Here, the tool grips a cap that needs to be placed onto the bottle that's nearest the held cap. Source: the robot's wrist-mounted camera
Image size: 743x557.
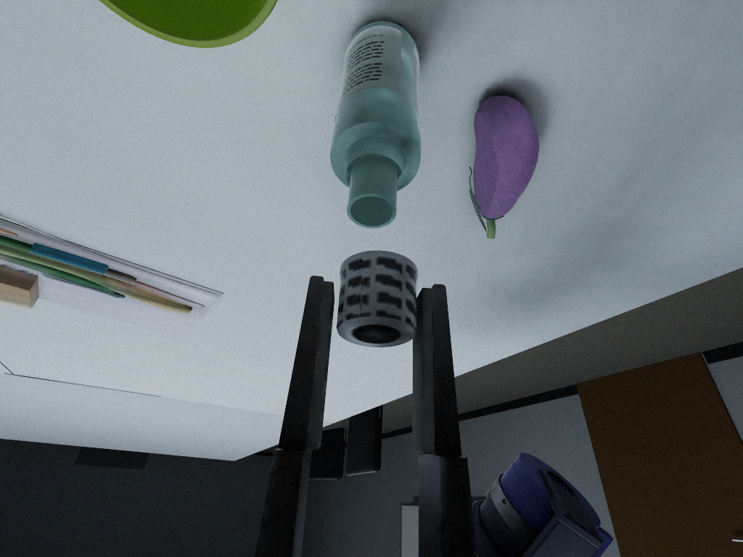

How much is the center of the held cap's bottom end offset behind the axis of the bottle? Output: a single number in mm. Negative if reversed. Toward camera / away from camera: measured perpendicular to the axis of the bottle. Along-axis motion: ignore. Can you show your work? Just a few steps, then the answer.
Leading end at [378, 273], bottle at [371, 212]
Gap along the axis ≈ 30.4 mm
Pushed straight on, it lands at [381, 209]
Its miss has a component of 3.1 px toward the viewer
Scale that way ≈ 1.74 px/mm
Offset = 3.1 / 1.74 = 1.8 mm
Final answer: -1.8
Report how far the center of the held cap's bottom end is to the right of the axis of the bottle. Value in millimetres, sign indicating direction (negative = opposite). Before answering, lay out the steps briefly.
Leading end at [378, 273], bottle at [371, 212]
Gap along the axis ≈ 30.4 mm
Pushed straight on, it lands at [381, 209]
Its miss has a component of 9.9 px to the right
Scale that way ≈ 2.5 px/mm
Offset = 9.9 / 2.5 = 4.0 mm
Final answer: 4.0
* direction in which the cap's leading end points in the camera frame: [0.05, -0.85, 0.52]
